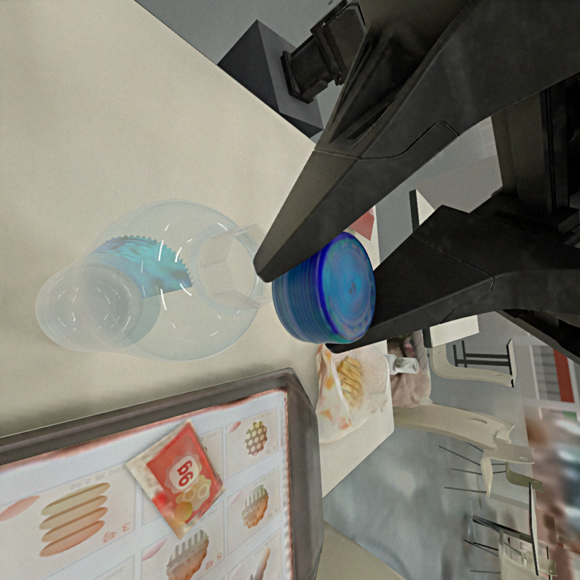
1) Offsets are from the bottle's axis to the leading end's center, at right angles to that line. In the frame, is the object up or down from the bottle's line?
It's down from the line in the frame.
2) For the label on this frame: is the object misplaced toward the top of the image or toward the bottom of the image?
Bottom
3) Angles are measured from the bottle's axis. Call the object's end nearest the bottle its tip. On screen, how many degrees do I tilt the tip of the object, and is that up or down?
2°, down
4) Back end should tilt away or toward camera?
away
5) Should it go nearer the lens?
Yes
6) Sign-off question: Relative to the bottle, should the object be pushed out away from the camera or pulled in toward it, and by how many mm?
In toward the camera, 7.9 mm
